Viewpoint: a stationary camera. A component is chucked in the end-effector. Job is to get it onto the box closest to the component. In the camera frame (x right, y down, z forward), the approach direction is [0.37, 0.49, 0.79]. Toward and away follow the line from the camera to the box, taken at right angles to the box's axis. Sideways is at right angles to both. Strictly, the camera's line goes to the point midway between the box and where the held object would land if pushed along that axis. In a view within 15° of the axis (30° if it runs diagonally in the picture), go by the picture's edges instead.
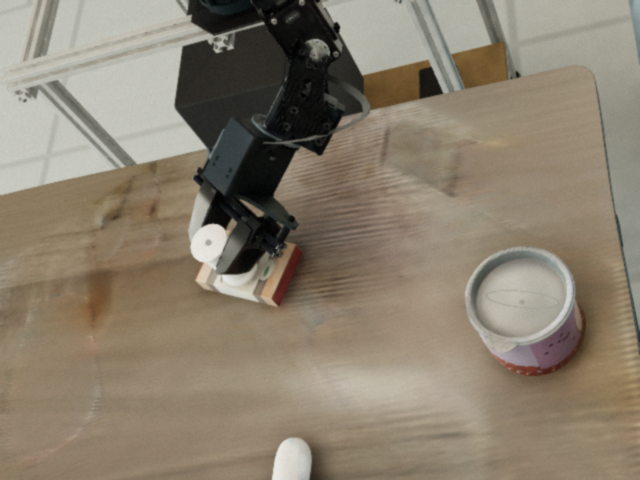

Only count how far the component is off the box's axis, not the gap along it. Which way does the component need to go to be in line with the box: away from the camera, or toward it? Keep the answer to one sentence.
It needs to go away from the camera.
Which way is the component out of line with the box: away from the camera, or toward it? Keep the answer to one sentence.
It is out of line toward the camera.
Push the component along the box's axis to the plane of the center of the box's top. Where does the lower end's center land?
[242, 270]
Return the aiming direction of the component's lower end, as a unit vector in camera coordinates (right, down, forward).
[0.39, 0.40, 0.83]
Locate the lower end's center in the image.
[239, 267]
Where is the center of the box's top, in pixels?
[244, 262]
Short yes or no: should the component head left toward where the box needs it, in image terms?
No
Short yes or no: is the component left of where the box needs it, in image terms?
Yes
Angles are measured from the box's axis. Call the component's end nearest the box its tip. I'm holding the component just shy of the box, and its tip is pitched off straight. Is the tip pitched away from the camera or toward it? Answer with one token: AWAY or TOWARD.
AWAY
